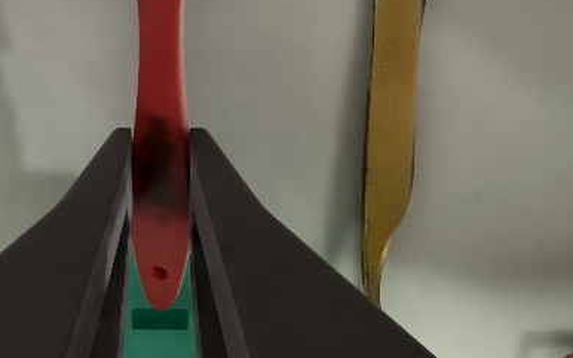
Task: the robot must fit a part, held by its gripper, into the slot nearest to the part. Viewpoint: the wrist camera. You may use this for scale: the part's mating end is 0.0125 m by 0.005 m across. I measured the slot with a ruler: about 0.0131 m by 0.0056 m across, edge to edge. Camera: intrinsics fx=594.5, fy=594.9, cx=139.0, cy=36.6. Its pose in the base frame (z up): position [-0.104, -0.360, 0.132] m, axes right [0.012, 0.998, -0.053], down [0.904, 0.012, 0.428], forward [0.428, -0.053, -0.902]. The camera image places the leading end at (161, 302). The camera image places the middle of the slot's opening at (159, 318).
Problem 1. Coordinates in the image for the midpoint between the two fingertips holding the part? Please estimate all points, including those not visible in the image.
(160, 152)
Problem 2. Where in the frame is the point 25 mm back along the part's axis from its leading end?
(161, 231)
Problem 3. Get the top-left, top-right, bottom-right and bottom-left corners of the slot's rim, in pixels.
(131, 308), (188, 308), (189, 330), (130, 329)
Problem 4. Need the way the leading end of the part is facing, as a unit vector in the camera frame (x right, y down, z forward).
[0.02, 0.83, 0.55]
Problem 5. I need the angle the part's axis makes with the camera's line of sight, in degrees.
32
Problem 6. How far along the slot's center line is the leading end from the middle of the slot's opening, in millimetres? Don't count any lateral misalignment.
2.6 mm
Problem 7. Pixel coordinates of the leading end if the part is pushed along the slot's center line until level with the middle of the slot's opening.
(161, 310)
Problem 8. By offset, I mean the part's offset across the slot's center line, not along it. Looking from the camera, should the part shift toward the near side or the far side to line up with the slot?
Near side
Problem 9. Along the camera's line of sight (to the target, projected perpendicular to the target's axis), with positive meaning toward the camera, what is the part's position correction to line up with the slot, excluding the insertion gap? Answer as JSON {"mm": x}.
{"mm": 2.2}
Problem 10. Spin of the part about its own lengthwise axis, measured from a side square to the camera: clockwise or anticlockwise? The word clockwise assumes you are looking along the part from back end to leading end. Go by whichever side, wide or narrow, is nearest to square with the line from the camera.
clockwise
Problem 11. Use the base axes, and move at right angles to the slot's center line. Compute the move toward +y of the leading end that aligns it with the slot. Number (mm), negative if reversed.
-0.4
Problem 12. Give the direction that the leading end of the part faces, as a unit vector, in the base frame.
[0.99, 0.00, -0.14]
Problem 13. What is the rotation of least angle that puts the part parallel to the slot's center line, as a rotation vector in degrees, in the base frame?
[0, -8, 0]
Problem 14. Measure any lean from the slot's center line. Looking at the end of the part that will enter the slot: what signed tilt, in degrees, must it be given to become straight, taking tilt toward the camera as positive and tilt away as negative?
8°
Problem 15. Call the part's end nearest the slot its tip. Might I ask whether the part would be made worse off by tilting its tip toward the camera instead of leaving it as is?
No
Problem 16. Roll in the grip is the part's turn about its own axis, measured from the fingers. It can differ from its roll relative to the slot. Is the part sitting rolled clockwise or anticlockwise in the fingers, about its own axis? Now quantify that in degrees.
14° clockwise
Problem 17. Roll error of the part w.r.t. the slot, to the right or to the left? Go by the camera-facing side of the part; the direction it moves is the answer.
left
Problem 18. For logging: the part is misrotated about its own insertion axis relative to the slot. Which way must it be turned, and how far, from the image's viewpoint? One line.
counterclockwise 14 degrees
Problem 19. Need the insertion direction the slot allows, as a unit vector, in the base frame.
[1.00, 0.00, 0.00]
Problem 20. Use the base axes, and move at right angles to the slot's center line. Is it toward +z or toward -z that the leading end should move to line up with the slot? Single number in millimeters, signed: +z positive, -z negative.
2.2
